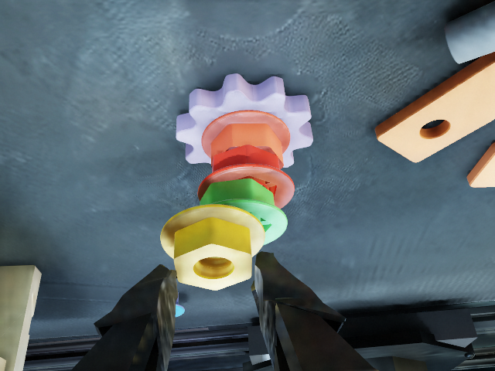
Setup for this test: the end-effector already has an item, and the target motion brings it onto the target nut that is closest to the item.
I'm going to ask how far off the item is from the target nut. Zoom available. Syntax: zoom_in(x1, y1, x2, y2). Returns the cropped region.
zoom_in(70, 30, 340, 300)
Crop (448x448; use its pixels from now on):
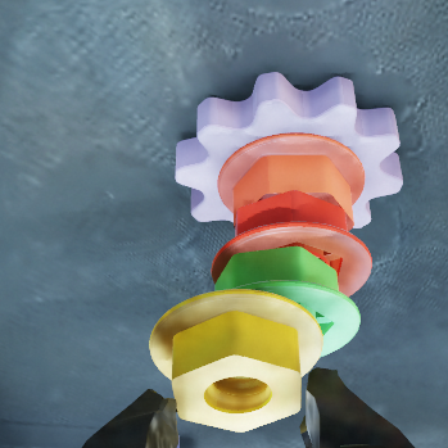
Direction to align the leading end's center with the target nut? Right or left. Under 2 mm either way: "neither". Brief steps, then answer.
Leading end at x=237, y=342, target nut at x=278, y=330
Gap along the axis ≈ 4.1 mm
Pushed straight on, it lands at x=236, y=323
Its miss has a component of 41.1 px left
Scale that way ≈ 4.87 px/mm
Offset = 41.1 / 4.87 = 8.4 mm
=> Right
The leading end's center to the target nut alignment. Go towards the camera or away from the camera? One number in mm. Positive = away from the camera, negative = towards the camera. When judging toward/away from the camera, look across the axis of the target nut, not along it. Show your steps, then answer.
Leading end at x=237, y=342, target nut at x=278, y=330
Gap along the axis ≈ 4.1 mm
Pushed straight on, it lands at x=236, y=323
Its miss has a component of 8.8 px towards the camera
Scale that way ≈ 2.3 px/mm
Offset = 8.8 / 2.3 = 3.8 mm
=> 3.8
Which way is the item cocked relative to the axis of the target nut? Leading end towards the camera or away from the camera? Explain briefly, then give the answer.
If it were straight, the item would be seen about 63° from end-on
It's seen about 54° from end-on
Its rear end leans 63 - 54 = 9° towards the camera, so its leading end points away from the camera
=> Away
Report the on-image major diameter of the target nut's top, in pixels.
167
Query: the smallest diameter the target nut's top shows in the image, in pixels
78
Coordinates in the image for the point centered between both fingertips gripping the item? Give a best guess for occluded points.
x=239, y=397
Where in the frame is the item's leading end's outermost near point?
x=232, y=286
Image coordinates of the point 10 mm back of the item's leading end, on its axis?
x=237, y=384
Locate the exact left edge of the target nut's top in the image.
x=194, y=334
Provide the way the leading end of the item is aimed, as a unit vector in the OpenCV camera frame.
[-0.07, -0.74, 0.67]
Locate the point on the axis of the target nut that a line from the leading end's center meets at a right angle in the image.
x=279, y=348
